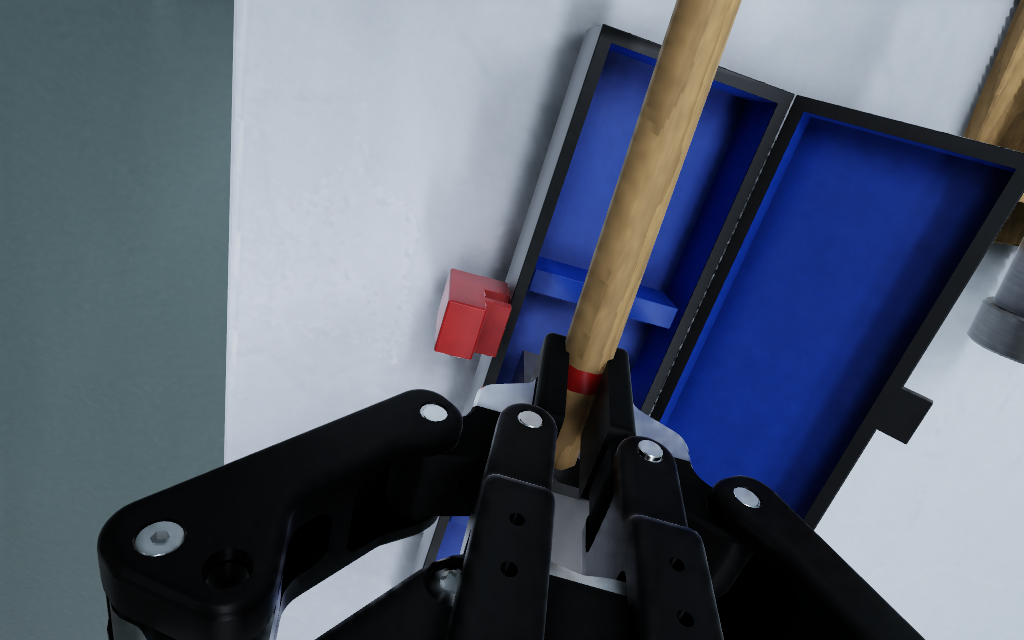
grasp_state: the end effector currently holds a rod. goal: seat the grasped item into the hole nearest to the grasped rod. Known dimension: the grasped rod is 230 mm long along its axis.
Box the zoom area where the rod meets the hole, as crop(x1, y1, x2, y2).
crop(460, 310, 680, 530)
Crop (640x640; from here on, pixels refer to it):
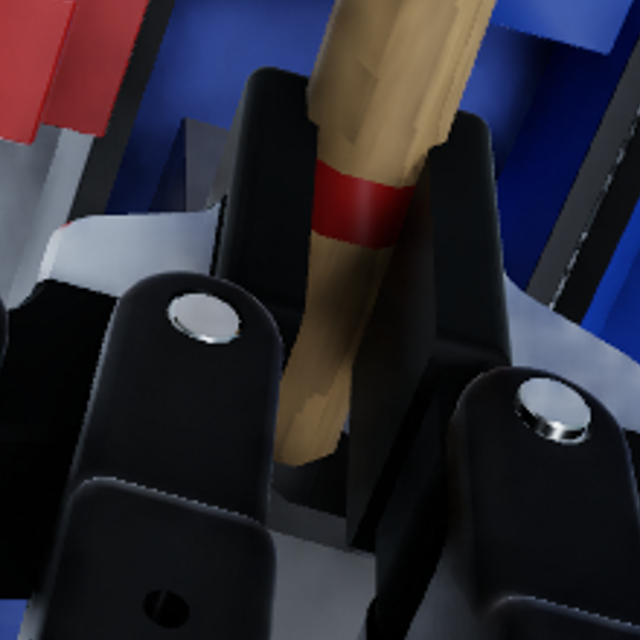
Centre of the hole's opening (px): [313, 462]
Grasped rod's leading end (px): [267, 429]
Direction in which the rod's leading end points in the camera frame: [-0.27, 0.91, 0.32]
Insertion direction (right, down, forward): [-0.31, 0.89, 0.35]
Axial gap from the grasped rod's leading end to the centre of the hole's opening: 1 mm
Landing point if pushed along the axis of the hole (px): [262, 440]
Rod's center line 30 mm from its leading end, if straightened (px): [382, 151]
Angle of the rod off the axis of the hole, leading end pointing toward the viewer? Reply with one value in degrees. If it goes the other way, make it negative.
1.2
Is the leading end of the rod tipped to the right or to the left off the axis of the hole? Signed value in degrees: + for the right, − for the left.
3.2
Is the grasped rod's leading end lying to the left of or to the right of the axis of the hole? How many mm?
Left, 5 mm
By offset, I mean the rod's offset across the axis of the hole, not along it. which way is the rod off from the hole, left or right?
left
